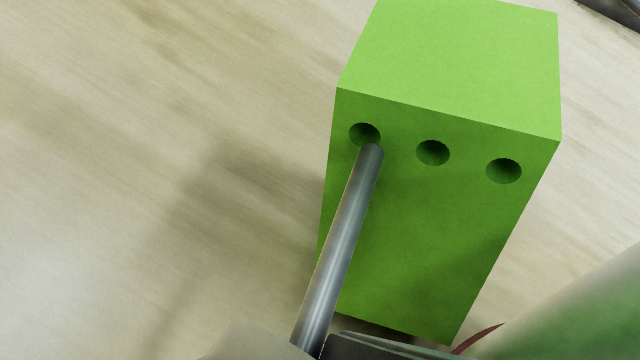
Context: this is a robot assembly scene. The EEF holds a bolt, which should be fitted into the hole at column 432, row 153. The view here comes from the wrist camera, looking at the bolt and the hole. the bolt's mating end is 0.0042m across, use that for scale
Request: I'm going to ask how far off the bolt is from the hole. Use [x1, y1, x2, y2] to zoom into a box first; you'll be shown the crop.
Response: [270, 90, 480, 300]
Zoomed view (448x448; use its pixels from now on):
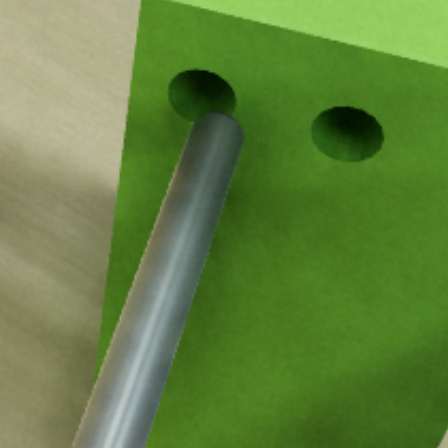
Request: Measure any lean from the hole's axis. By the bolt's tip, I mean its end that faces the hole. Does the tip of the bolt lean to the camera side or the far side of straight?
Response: It leans to the camera side, by 4°.
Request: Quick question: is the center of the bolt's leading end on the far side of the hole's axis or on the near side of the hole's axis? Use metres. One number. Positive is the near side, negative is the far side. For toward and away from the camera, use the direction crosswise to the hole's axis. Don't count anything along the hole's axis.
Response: -0.0015
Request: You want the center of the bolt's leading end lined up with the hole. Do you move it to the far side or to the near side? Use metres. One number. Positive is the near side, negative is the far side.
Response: 0.0015
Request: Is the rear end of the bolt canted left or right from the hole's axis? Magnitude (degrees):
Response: 0°
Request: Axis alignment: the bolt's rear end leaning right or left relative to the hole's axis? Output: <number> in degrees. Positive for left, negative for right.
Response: 0
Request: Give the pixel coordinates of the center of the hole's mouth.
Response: (346, 134)
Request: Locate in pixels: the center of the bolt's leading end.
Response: (220, 125)
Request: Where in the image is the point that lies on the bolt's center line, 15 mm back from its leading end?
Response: (170, 270)
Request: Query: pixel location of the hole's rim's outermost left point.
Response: (311, 125)
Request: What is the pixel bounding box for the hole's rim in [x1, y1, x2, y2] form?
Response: [310, 106, 384, 162]
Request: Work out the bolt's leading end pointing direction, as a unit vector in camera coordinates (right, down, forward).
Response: [0.30, -0.71, 0.64]
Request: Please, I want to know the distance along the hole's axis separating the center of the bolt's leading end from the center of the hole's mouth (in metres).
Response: 0.0011
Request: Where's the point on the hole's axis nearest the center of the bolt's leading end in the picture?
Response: (344, 144)
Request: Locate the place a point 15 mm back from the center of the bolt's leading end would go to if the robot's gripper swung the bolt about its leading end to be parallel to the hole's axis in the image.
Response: (173, 262)
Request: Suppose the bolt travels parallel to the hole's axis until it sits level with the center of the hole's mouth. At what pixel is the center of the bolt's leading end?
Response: (223, 116)
